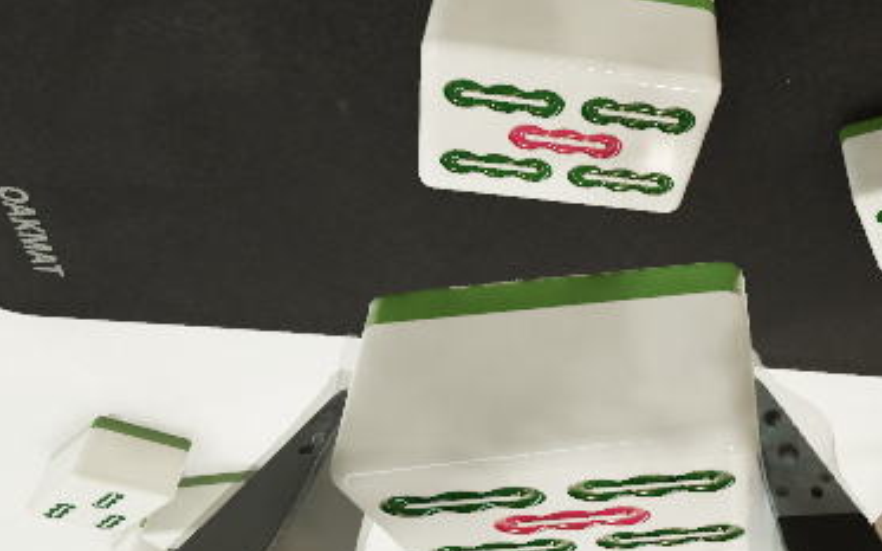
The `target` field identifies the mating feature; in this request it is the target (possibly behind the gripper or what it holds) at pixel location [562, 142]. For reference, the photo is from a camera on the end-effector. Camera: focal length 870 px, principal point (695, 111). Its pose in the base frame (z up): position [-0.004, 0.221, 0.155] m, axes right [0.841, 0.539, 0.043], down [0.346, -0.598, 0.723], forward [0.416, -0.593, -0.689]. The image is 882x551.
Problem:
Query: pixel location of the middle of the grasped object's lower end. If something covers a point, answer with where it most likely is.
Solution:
(579, 344)

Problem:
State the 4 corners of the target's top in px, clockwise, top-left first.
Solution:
(422, 43), (724, 90), (672, 220), (415, 188)

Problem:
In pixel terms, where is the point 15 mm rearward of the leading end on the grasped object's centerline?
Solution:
(573, 460)

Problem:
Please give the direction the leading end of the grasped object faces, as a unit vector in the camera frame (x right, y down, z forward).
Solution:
[-0.04, -0.72, 0.70]

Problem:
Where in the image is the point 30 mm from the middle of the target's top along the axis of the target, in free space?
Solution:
(548, 311)

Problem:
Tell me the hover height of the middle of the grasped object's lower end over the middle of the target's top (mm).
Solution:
34.9

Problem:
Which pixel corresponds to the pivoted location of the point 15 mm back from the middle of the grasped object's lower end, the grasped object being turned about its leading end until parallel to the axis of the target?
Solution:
(573, 461)

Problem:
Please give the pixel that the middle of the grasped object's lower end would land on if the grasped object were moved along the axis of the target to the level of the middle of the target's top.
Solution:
(590, 142)

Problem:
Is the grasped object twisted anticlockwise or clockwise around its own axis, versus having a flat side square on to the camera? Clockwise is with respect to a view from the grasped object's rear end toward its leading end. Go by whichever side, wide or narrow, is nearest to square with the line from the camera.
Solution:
anticlockwise

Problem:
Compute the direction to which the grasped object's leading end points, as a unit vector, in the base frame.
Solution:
[0.01, -0.01, -1.00]

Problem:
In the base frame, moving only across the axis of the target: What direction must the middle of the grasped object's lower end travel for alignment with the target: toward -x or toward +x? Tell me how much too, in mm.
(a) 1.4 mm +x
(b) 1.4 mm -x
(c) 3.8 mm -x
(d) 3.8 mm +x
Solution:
c

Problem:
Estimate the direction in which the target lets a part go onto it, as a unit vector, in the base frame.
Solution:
[0.00, 0.00, -1.00]

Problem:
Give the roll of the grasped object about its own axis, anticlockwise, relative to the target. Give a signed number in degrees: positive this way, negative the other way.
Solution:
21

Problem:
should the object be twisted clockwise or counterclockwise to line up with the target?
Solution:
clockwise

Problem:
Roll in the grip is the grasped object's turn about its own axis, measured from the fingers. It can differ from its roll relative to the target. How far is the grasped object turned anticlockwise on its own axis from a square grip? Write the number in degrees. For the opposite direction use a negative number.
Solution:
8

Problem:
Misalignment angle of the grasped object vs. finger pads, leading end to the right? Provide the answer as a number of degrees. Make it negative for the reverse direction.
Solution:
0
